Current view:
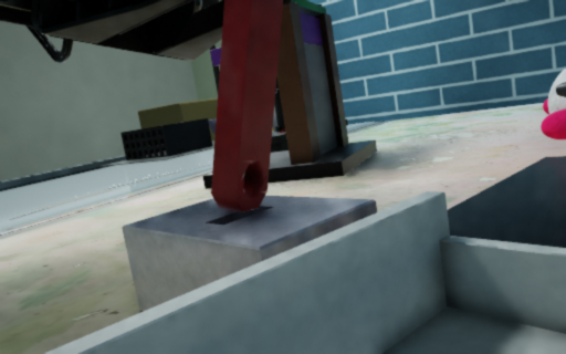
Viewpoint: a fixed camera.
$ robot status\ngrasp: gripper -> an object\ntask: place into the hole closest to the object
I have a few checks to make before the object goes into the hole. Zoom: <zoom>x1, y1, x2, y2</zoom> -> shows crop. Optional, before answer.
<zoom>30, 0, 350, 320</zoom>
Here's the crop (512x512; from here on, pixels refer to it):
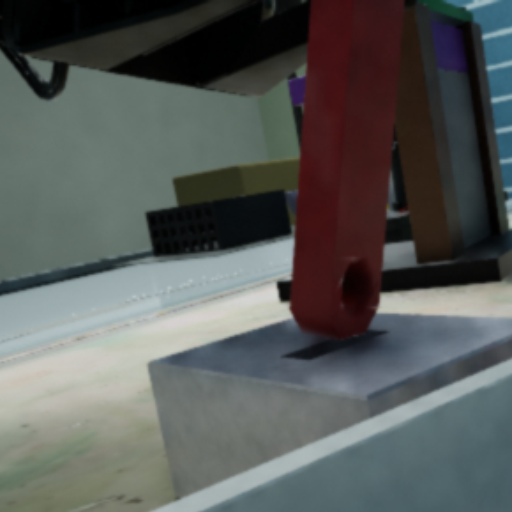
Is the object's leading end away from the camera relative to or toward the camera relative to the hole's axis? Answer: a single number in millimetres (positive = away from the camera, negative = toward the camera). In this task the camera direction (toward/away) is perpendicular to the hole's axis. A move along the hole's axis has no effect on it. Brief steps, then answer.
Bottom at (334, 333), hole at (336, 343)
Gap along the axis ≈ 2.0 mm
Pushed straight in, it lands at (336, 343)
Its miss has a component of 0.8 px away from the camera
Scale that way ≈ 1.03 px/mm
Offset = 0.8 / 1.03 = 0.8 mm
=> 0.8
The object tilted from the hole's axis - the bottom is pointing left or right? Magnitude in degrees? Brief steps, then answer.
Bottom at (334, 333)
50 mm back along its center line: (354, 76)
If it were straight, that would be at (288, 78)
The difference has a component of 64.4 px right
At about 5.24 px/mm, that's 64.4 / 5.24 = 12.3 mm
Its tail end leans asin(12.3 / 50) = 14° that way, so its bottom points left
=> Left, 14°
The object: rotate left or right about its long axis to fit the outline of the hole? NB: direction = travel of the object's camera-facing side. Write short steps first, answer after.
Across its bottom, its midline runs from (315, 329) to (353, 337)
Matched to the hole, that would run from (320, 329) to (348, 337)
So it's rolled about 20° right
=> Left
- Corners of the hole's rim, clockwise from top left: (279, 356), (359, 329), (390, 331), (309, 360)
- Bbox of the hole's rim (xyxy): [279, 329, 390, 360]
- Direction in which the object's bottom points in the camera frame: [-0.09, 0.99, 0.12]
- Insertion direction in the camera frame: [0.16, 0.98, 0.15]
